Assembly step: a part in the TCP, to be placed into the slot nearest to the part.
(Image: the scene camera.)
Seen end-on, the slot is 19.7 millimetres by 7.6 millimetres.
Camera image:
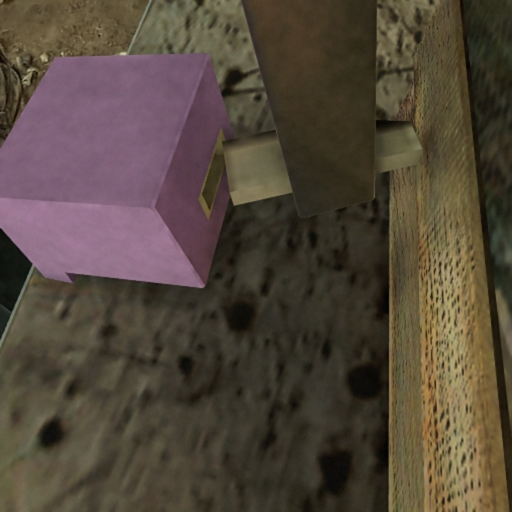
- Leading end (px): [227, 173]
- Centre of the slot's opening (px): [214, 173]
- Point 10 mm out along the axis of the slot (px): [250, 174]
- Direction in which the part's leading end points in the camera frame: [-0.98, 0.20, 0.05]
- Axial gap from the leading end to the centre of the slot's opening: 4 mm
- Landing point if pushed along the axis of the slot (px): [215, 172]

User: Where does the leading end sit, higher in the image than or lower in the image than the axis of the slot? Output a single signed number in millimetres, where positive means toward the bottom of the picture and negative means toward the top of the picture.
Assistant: 0

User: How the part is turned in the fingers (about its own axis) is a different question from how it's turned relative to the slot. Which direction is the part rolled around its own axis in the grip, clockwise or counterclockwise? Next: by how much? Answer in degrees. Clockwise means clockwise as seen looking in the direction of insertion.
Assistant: 0.7° counterclockwise

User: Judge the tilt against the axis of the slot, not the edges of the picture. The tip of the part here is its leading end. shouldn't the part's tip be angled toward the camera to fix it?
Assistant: no

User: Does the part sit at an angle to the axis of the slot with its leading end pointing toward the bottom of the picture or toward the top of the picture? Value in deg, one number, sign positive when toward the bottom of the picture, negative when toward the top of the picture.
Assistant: +14.6

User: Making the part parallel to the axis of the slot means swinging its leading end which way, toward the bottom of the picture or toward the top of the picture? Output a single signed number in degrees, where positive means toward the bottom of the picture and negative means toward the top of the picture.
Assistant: -14.6
